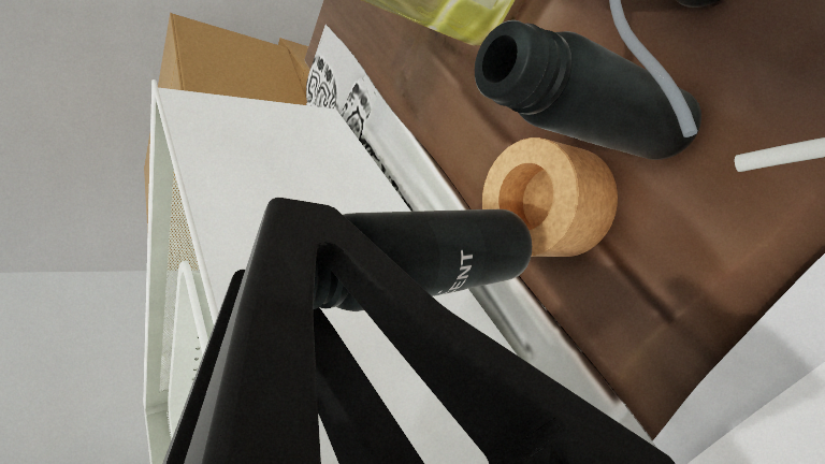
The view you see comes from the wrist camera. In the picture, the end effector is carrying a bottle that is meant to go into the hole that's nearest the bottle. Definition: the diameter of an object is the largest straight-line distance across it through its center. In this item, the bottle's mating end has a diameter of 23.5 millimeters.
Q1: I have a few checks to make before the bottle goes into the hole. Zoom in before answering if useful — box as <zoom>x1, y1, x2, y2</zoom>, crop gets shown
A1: <zoom>310, 84, 690, 464</zoom>
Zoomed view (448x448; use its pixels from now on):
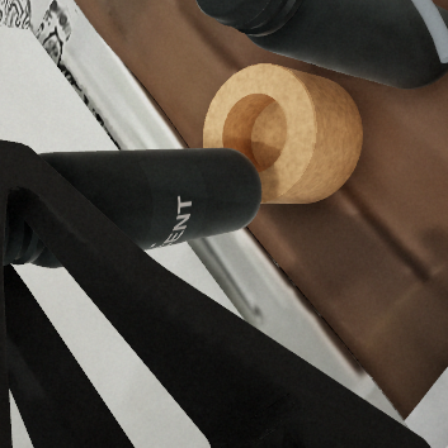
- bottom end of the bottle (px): (228, 189)
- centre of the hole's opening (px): (252, 133)
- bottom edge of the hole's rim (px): (248, 173)
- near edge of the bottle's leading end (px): (265, 194)
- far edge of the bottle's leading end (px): (195, 185)
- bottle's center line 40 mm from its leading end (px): (124, 201)
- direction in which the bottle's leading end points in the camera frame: [0.73, -0.05, 0.68]
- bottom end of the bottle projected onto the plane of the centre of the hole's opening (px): (267, 190)

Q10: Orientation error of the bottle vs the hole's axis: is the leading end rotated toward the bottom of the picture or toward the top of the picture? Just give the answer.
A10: up

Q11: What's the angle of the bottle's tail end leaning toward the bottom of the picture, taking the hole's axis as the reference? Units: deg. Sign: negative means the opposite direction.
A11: 5

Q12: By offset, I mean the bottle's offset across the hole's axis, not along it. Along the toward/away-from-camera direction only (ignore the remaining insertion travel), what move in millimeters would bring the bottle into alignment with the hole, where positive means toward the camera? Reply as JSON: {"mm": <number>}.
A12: {"mm": -7.7}

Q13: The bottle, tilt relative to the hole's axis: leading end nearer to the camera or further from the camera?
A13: further

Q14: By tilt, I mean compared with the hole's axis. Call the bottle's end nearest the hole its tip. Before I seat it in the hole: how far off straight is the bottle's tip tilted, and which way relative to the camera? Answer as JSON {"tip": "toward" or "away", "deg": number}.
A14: {"tip": "away", "deg": 6}
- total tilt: 8 degrees
